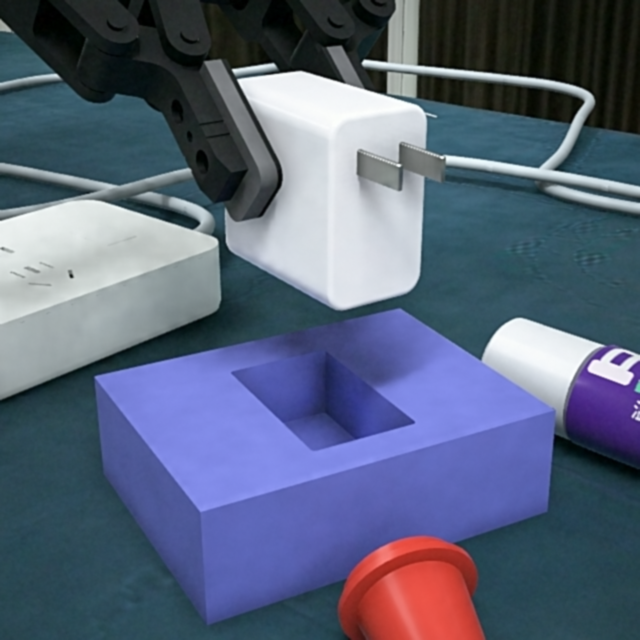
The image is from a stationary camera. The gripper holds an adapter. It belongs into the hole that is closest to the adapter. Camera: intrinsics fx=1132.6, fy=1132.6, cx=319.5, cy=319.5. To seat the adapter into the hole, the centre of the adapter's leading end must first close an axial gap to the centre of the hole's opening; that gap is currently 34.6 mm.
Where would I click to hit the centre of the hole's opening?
(318, 396)
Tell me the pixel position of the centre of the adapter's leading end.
(319, 273)
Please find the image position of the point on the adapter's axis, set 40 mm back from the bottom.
(320, 127)
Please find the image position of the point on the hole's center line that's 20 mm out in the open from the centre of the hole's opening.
(318, 330)
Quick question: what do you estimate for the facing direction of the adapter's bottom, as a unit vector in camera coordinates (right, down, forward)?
[-0.01, 0.92, 0.40]
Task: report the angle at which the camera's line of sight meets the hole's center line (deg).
63°
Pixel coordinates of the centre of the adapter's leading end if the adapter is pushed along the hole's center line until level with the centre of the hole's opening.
(320, 387)
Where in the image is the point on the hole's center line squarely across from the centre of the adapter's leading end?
(317, 280)
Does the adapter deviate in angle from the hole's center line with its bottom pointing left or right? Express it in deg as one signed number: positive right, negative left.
-1
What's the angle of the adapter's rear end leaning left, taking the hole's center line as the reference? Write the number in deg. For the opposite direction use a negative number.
-1
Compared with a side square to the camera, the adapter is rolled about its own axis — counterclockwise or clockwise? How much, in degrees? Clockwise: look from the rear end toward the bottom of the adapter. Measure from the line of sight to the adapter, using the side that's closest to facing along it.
Counterclockwise, 35°
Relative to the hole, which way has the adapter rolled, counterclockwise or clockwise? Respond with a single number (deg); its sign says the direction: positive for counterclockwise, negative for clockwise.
7
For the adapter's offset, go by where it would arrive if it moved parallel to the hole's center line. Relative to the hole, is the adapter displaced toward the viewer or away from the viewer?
Away from the viewer
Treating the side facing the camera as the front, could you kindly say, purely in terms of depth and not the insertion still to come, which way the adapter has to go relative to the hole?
Toward the front
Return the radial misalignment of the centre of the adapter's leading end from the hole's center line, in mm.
5.3 mm
